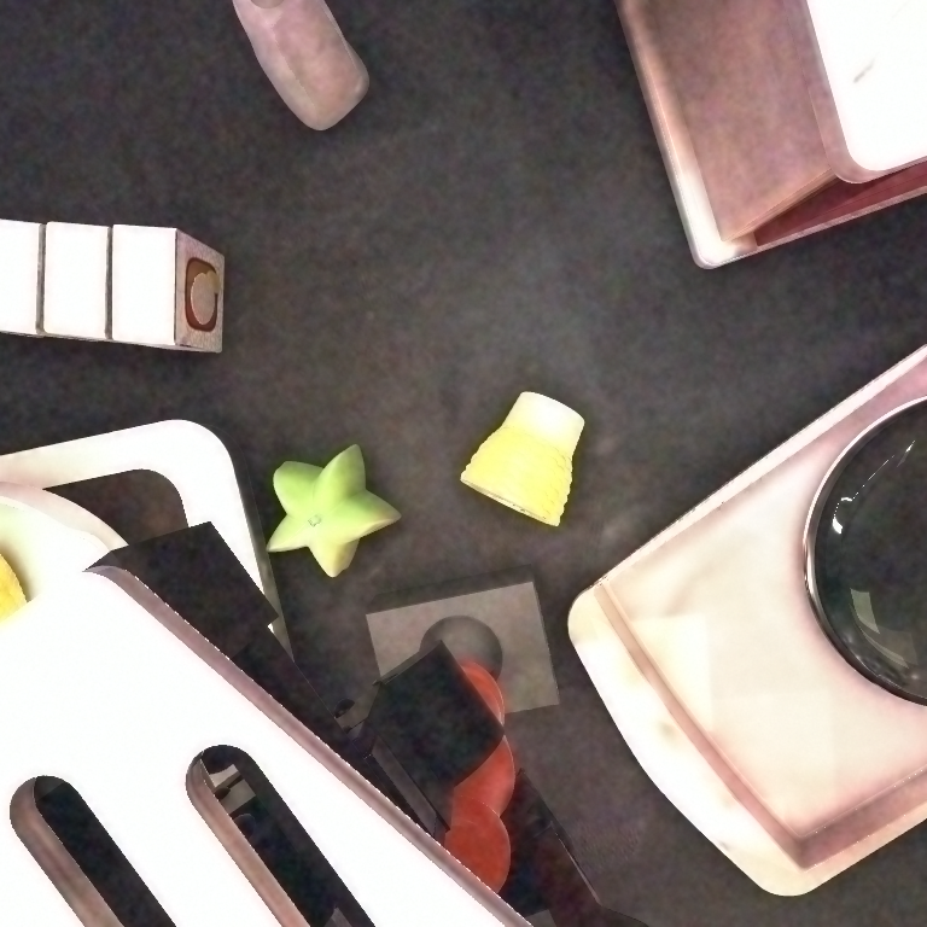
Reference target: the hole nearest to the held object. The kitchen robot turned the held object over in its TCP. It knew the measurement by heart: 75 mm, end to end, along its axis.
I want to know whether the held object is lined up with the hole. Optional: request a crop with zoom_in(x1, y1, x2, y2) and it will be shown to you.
zoom_in(160, 437, 650, 927)
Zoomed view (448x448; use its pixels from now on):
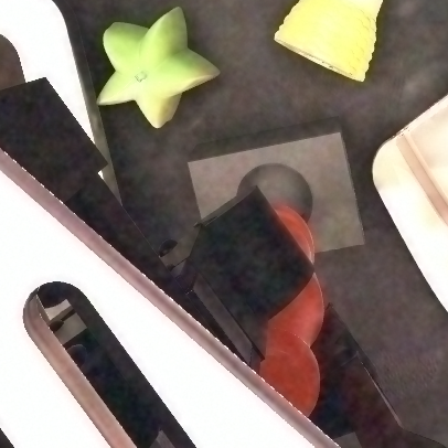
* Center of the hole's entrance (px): [274, 201]
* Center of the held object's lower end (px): [269, 244]
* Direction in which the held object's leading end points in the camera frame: [-0.01, -0.04, 1.00]
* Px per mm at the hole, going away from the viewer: 2.4
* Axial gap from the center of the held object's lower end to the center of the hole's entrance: 35.0 mm
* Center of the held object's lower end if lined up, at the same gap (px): [268, 243]
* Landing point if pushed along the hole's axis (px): [275, 202]
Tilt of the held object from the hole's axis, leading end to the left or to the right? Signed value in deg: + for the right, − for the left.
-3
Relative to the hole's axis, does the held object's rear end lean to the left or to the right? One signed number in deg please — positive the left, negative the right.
-3
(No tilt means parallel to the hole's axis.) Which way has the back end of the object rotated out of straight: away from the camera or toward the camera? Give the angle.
Toward the camera, 5°
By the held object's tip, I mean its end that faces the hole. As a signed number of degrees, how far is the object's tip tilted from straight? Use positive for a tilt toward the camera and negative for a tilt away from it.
-5°
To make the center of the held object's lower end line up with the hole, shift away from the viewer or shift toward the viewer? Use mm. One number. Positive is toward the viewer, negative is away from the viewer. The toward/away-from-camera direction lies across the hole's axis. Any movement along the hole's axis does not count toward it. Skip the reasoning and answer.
+0.3
